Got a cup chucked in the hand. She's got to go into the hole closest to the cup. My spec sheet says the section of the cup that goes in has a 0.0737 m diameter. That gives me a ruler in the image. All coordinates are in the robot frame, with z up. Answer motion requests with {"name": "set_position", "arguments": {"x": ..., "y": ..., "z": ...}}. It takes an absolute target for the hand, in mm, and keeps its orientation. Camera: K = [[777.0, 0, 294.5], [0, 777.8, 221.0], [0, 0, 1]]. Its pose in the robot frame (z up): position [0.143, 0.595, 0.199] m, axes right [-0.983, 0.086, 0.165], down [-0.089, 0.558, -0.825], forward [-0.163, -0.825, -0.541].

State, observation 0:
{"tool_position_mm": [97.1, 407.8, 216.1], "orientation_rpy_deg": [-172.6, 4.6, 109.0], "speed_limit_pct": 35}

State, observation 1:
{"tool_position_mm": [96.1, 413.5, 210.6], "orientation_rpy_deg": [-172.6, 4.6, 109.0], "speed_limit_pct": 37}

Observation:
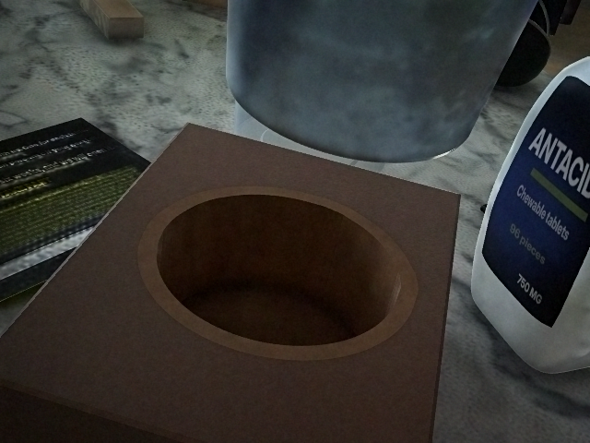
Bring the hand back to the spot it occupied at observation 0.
{"name": "set_position", "arguments": {"x": 97.1, "y": 407.8, "z": 216.1}}
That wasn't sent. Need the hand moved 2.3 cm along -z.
{"name": "set_position", "arguments": {"x": 96.1, "y": 413.5, "z": 187.6}}
